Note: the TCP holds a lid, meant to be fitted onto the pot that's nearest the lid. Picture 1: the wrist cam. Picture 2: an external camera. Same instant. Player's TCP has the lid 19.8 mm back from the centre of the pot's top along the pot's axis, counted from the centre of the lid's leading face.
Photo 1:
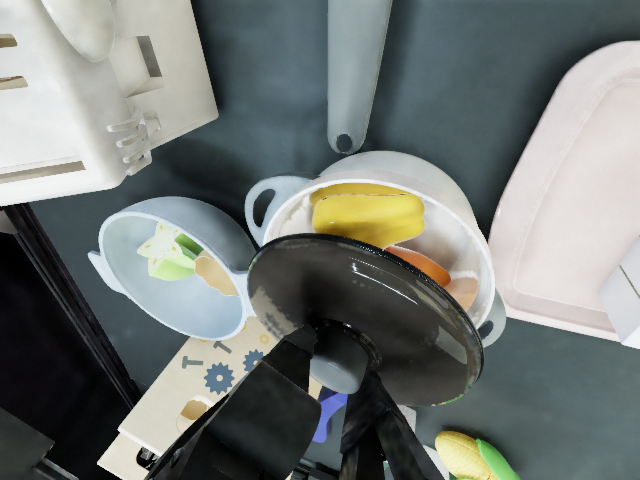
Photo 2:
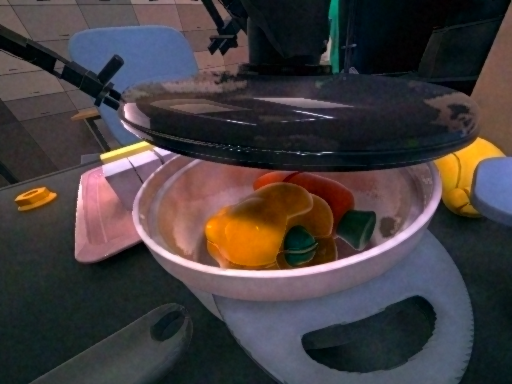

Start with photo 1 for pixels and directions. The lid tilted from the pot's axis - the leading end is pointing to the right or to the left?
right

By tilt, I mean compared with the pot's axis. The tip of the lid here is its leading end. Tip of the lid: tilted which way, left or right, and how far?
6.2° to the right

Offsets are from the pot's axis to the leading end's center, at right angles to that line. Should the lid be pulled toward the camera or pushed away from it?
pulled

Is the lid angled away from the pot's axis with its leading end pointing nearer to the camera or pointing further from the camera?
nearer

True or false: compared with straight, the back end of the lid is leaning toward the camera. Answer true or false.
false

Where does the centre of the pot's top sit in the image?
(365, 284)

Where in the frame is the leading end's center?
(351, 324)

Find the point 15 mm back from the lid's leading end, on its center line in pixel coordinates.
(339, 351)

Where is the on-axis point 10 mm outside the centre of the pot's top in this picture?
(361, 298)

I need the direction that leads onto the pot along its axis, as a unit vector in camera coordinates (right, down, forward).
[0.32, -0.56, 0.76]

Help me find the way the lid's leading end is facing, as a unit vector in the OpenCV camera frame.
[0.43, -0.62, 0.65]

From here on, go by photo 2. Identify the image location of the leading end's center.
(282, 107)

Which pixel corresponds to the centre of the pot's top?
(269, 158)

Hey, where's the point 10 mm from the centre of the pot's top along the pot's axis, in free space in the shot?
(267, 136)

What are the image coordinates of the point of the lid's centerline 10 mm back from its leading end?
(285, 79)

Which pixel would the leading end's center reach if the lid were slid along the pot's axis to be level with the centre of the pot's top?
(285, 152)

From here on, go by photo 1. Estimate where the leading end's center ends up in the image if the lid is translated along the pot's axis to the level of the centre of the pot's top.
(360, 295)

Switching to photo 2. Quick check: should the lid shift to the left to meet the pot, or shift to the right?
It should shift to the left.

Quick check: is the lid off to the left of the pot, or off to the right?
It's off to the right.

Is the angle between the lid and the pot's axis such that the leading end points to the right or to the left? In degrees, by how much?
9.7° left

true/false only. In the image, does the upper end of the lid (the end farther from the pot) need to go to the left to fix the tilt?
true
